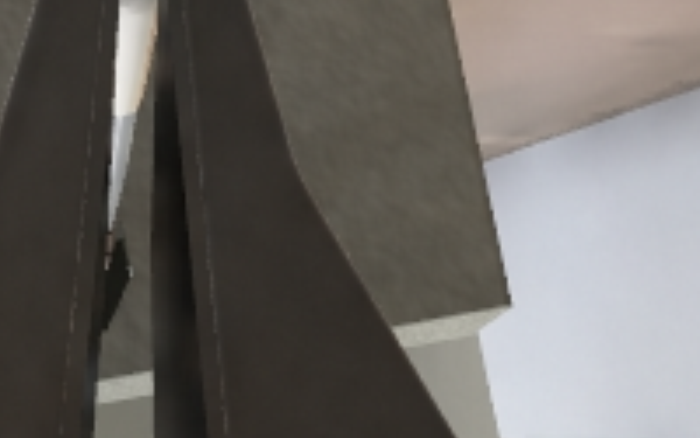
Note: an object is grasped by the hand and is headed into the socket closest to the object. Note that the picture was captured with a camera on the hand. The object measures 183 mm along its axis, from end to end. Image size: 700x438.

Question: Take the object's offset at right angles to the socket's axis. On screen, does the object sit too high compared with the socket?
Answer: Yes

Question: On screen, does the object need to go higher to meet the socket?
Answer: No

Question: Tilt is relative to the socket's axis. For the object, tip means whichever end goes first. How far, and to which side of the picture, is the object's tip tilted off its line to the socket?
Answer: 3° to the left

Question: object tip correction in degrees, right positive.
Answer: 3

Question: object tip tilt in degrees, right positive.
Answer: -3

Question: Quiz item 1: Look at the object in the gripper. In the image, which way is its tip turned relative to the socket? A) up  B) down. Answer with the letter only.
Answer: B
